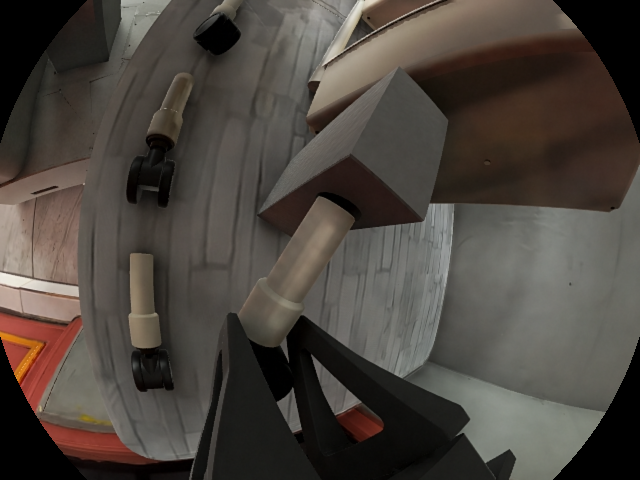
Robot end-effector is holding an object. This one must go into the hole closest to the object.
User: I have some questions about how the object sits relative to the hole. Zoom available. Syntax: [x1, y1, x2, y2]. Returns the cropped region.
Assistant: [80, 130, 410, 460]
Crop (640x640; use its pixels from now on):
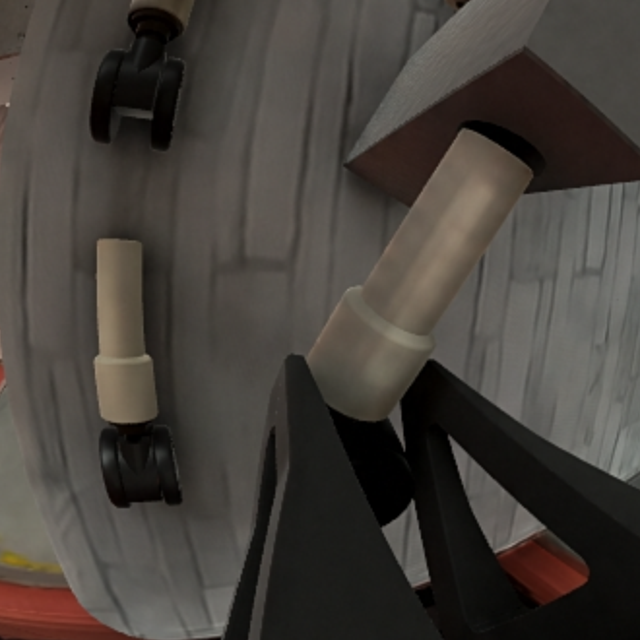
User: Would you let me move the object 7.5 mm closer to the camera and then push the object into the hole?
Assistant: No. That move goes the wrong way. Swing the object's rear end 6.1° right and 16.3° closer to the camera, pivoting on its leading end. Shift the object 7.5 mm farther from the camera. Then slide it straight in.
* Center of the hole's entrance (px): [501, 150]
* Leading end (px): [498, 150]
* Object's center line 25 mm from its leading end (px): [425, 264]
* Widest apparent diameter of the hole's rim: 99 px
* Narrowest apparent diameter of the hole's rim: 39 px
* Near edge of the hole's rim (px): [510, 130]
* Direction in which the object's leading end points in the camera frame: [0.54, -0.84, -0.04]
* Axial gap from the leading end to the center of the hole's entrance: 3.6 mm
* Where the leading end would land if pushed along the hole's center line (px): [506, 135]
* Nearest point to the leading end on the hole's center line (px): [493, 165]
